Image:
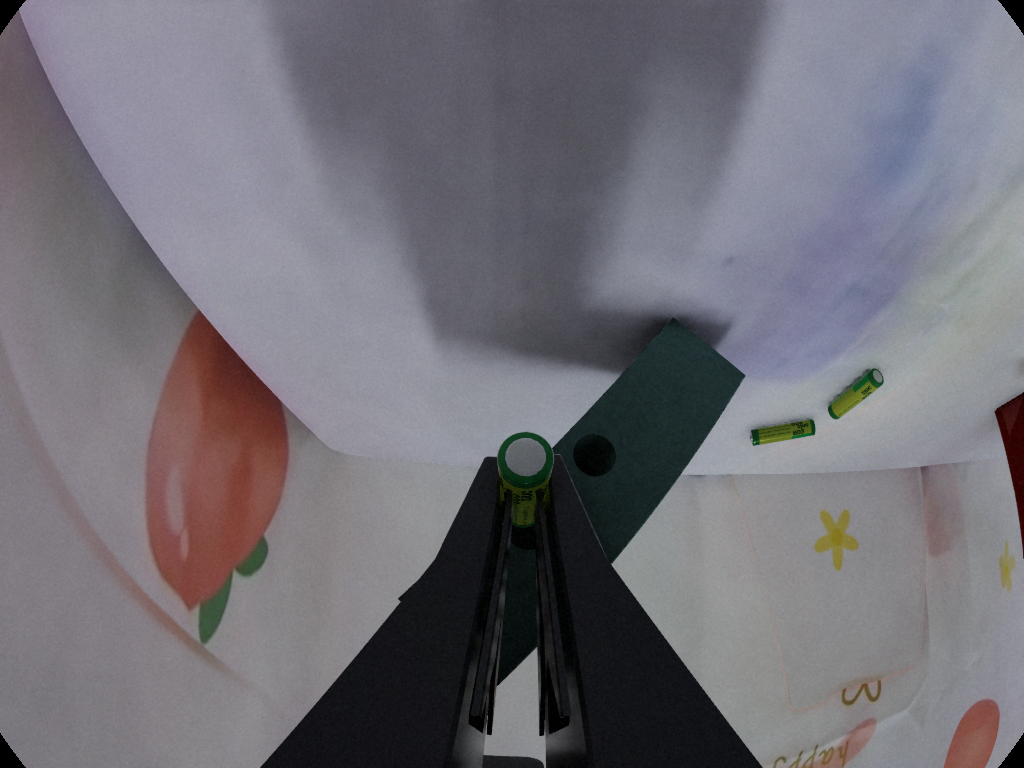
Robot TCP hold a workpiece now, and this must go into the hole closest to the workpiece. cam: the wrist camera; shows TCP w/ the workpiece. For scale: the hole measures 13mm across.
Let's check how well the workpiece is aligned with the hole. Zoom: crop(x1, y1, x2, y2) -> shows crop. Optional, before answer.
crop(440, 450, 570, 580)
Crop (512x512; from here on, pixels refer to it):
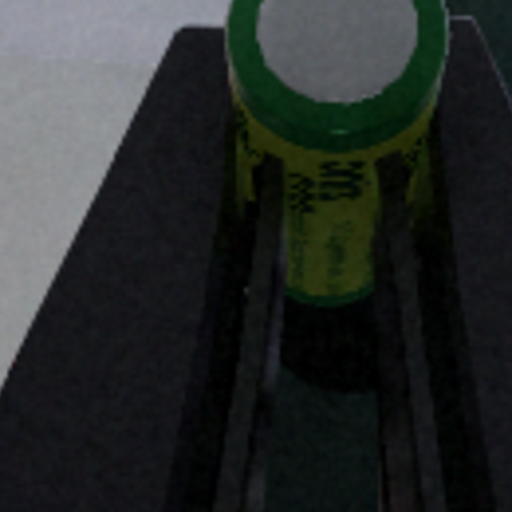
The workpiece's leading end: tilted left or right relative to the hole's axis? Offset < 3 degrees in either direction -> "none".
Right
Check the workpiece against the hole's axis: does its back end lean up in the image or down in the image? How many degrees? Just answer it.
1 degree up
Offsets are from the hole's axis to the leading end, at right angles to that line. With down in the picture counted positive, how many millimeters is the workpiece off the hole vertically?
-4.4 mm
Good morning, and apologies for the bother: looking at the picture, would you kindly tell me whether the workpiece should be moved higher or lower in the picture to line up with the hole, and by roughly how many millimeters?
Lower, by 4.4 mm
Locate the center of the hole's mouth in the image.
(349, 300)
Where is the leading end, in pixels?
(326, 238)
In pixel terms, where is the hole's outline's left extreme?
(254, 300)
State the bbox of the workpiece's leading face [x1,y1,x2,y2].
[252, 168, 399, 309]
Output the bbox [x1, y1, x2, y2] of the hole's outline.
[255, 210, 442, 392]
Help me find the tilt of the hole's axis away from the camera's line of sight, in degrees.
11
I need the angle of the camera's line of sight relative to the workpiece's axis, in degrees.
13
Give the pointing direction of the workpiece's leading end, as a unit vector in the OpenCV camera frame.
[0.01, 0.50, 0.87]
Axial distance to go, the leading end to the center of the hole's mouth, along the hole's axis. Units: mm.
Hard to tell from nearly end-on: roughly 0 to 7 mm. A side view would help.
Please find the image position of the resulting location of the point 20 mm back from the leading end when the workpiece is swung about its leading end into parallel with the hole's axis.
(354, 171)
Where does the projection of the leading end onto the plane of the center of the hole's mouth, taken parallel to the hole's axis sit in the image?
(325, 238)
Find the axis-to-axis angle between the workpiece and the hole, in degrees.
4
